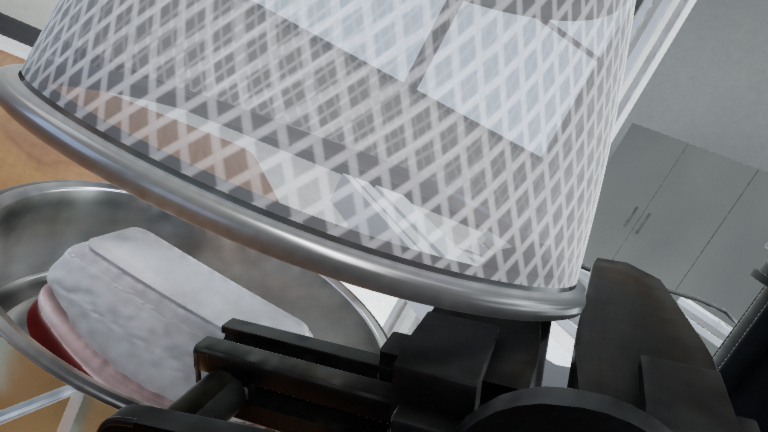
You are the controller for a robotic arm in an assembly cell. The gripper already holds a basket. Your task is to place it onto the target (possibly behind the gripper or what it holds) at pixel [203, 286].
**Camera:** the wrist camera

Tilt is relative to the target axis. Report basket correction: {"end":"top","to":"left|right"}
{"end":"top","to":"right"}
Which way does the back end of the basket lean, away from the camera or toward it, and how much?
Away from the camera, 3.7 degrees.
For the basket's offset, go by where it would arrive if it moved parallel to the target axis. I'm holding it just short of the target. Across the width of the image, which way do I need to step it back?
To the left.
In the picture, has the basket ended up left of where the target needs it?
No
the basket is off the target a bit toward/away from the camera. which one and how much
toward, 4.7 mm
